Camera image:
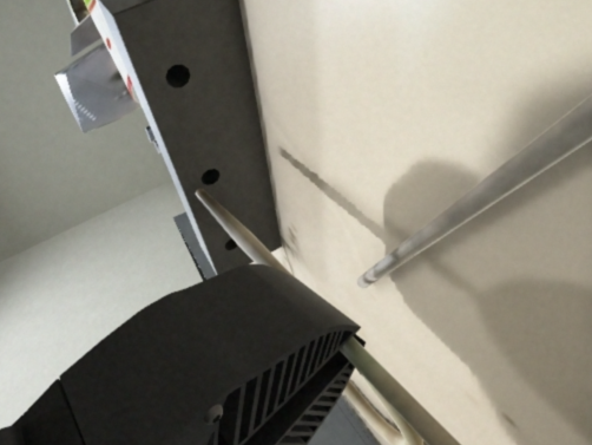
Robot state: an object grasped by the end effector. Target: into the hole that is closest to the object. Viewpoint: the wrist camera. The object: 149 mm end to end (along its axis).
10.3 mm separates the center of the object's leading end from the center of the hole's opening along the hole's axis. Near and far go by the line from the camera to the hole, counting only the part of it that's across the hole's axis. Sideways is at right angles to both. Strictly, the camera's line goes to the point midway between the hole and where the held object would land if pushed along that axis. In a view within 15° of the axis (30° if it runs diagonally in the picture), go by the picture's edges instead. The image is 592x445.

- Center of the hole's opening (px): (210, 177)
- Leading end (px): (199, 192)
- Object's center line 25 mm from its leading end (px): (228, 222)
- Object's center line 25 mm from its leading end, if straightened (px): (224, 230)
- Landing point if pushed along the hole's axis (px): (191, 179)
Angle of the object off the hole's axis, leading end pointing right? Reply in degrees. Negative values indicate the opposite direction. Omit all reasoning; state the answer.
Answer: -7
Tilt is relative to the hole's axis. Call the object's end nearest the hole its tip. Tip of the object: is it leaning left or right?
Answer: Left.
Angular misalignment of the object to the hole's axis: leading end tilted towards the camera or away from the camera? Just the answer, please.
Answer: Away
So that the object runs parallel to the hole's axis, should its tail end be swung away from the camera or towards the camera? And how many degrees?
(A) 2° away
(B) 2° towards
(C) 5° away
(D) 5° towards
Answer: C
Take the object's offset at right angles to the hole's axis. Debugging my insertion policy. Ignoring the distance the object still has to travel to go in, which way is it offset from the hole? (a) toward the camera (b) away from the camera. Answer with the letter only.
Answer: a
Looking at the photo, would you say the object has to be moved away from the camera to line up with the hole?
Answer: Yes
